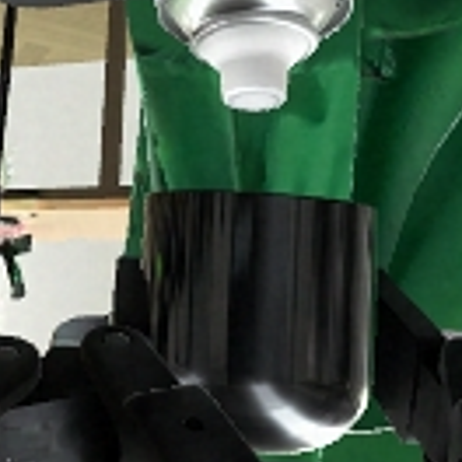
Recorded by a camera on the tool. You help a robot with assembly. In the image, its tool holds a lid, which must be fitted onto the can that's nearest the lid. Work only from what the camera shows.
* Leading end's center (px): x=257, y=203
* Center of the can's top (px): x=254, y=101
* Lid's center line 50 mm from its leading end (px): x=248, y=427
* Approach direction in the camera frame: [0.05, -0.95, 0.30]
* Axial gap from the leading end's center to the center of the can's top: 26 mm
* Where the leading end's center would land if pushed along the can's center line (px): x=255, y=101
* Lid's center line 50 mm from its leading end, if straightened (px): x=261, y=433
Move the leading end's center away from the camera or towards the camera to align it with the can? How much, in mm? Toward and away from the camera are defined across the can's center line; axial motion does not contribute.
Hard to tell from this view: somewhere between 2 mm towards and 10 mm away. I'd look again from closer, or from another side.
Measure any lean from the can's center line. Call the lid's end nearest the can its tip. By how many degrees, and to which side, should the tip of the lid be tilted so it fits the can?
3° to the left
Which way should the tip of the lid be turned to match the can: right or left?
Left
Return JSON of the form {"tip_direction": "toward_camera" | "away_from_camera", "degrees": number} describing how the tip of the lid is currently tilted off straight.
{"tip_direction": "toward_camera", "degrees": 6}
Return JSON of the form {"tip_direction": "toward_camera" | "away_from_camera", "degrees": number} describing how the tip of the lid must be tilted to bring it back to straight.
{"tip_direction": "away_from_camera", "degrees": 6}
